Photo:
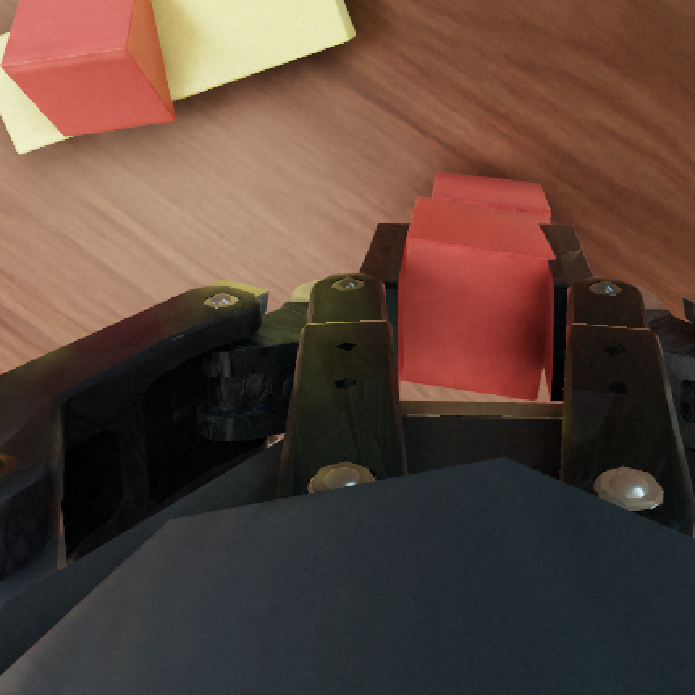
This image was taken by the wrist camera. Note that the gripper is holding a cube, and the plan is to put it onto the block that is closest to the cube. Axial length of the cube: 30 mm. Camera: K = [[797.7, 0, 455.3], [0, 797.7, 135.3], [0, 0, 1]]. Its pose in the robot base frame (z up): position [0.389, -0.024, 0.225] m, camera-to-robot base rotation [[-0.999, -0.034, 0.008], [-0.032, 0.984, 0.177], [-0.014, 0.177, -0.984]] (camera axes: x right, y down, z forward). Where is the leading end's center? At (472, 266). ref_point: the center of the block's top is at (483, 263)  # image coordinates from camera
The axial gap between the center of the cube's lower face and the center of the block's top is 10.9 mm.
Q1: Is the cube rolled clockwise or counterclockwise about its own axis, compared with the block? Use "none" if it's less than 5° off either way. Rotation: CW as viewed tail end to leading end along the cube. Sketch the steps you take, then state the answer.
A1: Across its leading end, its midline runs from (407, 256) to (537, 276)
Matched to the block, that would run from (407, 258) to (537, 274)
So it's rolled about 2° clockwise
Answer: none
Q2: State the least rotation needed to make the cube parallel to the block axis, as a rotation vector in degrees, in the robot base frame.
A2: [1, 0, 0]
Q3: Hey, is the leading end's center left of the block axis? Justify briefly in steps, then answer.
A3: Leading end at (472, 266), block at (483, 263)
Gap along the axis ≈ 10.9 mm
Pushed straight on, it lands at (472, 250)
Its miss has a component of 10.4 px left
Scale that way ≈ 4.21 px/mm
Offset = 10.4 / 4.21 = 2.5 mm
Answer: Yes
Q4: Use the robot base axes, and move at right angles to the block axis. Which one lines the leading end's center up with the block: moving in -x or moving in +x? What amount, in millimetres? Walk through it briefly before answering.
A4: Move right ≈ 2.5 mm, along [-1.00, -0.08, 0.00]
Move away from the camera ≈ 3.3 mm, along [-0.08, 1.00, 0.00]
x: 2.5 × -1.0 + 3.3 × -0.08 = -2.8 mm
Answer: 2.8 mm -x
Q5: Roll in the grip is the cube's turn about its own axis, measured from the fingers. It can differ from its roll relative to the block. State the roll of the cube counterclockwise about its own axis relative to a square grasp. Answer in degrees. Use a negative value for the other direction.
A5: -8
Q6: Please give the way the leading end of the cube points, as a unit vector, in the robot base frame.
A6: [0.00, -0.01, -1.00]
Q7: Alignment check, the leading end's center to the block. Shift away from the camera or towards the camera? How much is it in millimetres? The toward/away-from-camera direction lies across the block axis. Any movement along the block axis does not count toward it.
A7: 3.3 mm away
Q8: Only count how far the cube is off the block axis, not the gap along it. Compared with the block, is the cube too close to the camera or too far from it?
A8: Too close
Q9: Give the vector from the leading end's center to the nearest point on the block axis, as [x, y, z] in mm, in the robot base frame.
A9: [-2.7, 3.1, 0.0]
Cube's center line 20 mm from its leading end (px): (473, 301)
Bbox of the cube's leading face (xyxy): [398, 194, 548, 335]
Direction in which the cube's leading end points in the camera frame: [0.01, -0.19, 0.98]
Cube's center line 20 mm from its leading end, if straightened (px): (473, 300)
